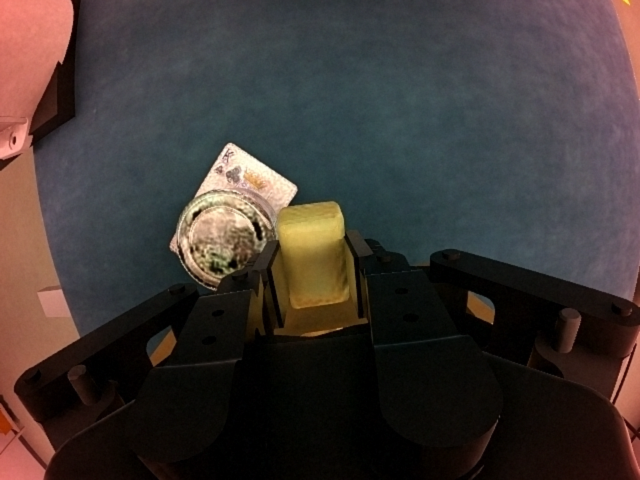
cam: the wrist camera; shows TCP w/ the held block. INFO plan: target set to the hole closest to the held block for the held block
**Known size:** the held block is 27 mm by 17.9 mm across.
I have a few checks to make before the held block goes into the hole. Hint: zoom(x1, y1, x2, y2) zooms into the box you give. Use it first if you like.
zoom(210, 190, 460, 440)
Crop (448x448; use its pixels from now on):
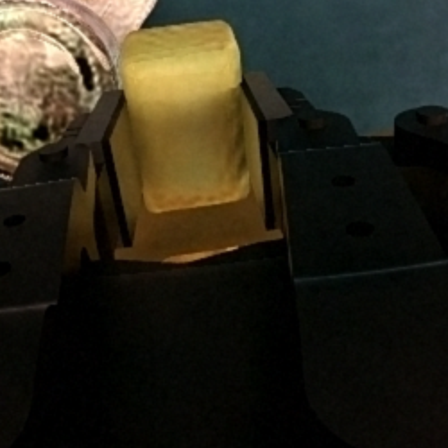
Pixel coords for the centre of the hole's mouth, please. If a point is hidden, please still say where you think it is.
[211, 270]
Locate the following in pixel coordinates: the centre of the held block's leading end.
[198, 194]
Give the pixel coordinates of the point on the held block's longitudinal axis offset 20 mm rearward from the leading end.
[188, 125]
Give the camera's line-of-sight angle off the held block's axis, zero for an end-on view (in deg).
55.3 degrees
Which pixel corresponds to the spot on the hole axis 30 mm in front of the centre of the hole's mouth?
[194, 160]
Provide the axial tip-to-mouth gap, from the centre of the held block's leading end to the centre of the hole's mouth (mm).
16 mm
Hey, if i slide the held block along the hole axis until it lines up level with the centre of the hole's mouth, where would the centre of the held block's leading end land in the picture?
[207, 247]
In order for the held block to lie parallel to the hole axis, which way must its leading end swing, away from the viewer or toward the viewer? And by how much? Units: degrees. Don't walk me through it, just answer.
toward, 9.6 degrees
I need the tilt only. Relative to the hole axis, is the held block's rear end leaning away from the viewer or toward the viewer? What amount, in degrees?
toward, 9.6 degrees
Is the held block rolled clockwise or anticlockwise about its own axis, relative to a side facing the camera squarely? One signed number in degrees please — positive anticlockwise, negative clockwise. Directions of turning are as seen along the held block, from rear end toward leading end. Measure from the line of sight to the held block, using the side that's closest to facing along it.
-0.8
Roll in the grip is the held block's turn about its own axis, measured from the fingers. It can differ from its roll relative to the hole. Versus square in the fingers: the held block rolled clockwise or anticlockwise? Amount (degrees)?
anticlockwise, 1.2 degrees
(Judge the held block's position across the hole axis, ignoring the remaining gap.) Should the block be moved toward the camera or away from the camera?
toward the camera
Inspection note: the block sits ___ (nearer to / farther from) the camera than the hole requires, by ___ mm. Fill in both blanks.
Farther from, 12 mm
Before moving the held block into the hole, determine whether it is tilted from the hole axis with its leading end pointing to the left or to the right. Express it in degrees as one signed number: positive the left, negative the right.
0.3
